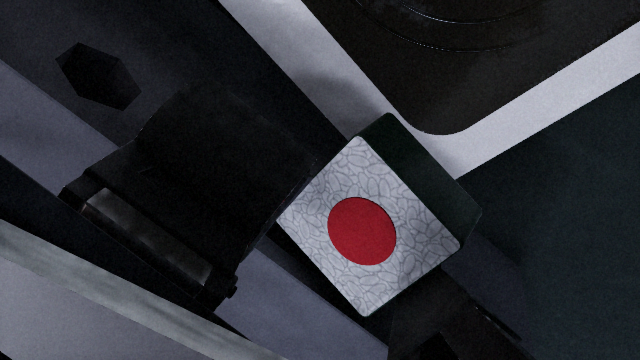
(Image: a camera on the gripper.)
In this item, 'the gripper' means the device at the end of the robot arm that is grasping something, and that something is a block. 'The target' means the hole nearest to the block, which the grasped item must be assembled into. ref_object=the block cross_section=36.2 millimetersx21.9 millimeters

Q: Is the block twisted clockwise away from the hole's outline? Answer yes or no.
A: Yes
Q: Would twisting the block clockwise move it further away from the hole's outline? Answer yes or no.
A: Yes
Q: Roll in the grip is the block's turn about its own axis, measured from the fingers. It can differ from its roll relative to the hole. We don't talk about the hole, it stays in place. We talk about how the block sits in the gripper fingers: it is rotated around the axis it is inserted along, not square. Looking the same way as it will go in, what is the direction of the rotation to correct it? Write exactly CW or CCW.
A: CCW
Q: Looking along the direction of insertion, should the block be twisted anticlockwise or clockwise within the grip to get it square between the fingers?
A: anticlockwise
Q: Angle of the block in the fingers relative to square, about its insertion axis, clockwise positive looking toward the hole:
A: +14°
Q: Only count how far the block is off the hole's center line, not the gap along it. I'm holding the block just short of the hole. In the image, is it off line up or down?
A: down
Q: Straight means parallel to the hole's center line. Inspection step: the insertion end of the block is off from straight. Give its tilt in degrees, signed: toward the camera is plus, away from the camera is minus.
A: -3°
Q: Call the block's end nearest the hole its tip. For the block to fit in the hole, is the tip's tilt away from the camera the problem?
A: Yes
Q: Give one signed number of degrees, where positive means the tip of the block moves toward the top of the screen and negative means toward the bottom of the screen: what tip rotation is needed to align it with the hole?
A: 2
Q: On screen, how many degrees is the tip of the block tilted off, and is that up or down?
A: 2°, down
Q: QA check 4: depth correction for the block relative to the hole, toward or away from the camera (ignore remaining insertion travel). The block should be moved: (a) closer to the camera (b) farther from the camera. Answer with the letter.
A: b
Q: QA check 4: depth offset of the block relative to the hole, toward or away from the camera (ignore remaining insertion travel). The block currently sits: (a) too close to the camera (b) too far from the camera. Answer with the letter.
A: a
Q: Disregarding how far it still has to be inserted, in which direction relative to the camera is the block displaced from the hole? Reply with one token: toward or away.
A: toward
